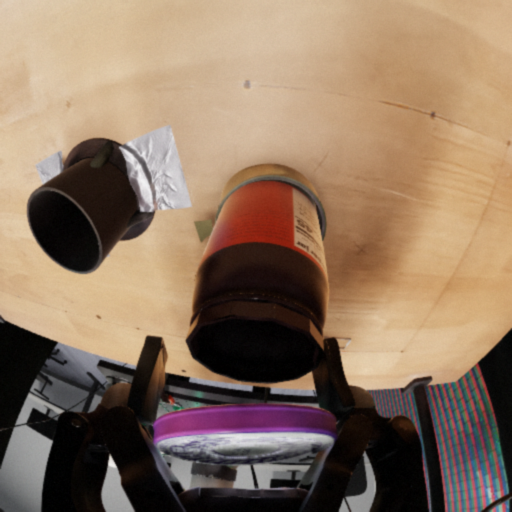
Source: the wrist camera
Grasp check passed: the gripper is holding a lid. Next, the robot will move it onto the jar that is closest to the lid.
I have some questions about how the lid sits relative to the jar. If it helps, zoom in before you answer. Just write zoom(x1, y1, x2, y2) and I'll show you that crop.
zoom(120, 252, 380, 512)
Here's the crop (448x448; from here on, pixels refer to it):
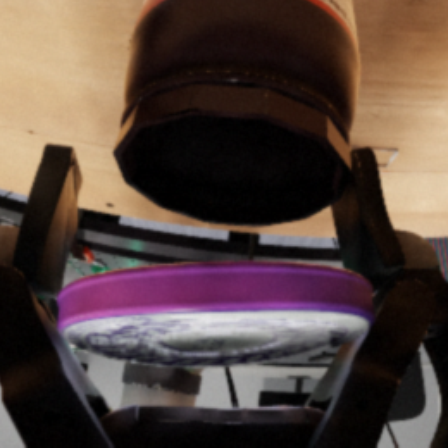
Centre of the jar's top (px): [229, 180]
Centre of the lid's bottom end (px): [215, 313]
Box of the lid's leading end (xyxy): [58, 259, 372, 342]
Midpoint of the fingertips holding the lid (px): [208, 138]
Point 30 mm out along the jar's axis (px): [215, 293]
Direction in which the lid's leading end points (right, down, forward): [-0.06, -0.60, 0.80]
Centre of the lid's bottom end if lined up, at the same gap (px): [212, 314]
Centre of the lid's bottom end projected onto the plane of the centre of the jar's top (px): [232, 180]
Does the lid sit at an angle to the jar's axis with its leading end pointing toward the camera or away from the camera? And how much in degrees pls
Away, 3°
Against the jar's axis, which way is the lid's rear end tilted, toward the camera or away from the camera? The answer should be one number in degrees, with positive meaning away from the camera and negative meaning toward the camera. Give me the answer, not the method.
-3
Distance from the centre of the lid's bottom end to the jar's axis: 0.8 mm
